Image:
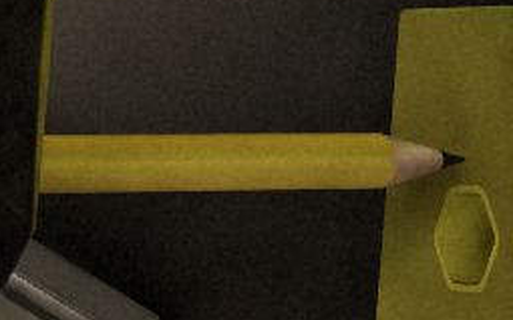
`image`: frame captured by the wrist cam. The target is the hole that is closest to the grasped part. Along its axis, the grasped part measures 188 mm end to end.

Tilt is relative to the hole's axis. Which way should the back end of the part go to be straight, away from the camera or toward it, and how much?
Away from the camera, 10 degrees.

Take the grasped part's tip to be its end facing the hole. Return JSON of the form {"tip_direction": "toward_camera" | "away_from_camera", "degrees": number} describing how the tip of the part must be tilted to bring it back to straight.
{"tip_direction": "toward_camera", "degrees": 10}

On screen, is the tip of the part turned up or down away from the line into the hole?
up

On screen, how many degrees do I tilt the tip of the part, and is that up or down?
5°, down

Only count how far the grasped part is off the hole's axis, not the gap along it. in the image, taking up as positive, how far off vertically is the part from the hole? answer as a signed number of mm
+10 mm

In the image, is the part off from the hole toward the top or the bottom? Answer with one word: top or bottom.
top
